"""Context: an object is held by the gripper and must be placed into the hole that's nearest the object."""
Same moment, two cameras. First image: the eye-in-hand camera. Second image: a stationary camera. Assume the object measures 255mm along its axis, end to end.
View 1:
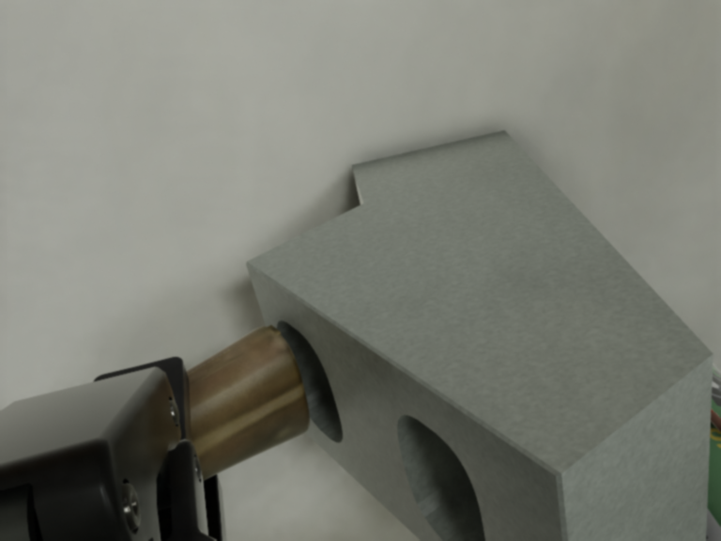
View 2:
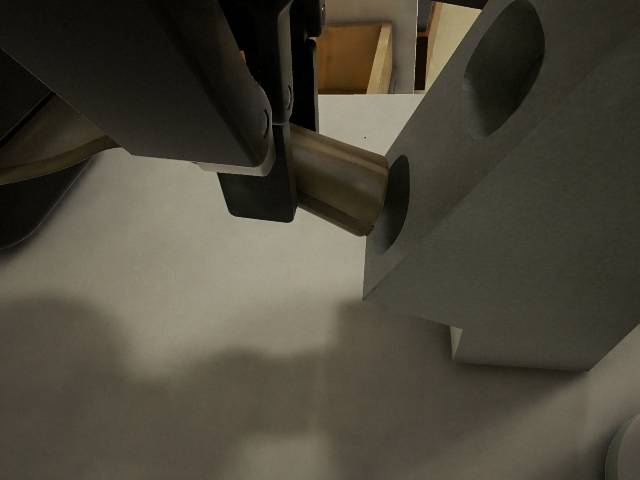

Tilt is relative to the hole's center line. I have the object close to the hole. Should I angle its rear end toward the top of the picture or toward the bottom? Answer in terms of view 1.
Bottom
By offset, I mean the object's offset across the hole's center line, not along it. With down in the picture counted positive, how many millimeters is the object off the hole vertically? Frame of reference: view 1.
-4 mm
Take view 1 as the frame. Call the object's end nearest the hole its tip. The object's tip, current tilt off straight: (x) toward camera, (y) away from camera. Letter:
y
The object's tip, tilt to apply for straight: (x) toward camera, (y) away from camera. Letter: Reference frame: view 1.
x
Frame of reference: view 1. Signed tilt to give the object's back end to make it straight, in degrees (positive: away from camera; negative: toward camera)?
+3°
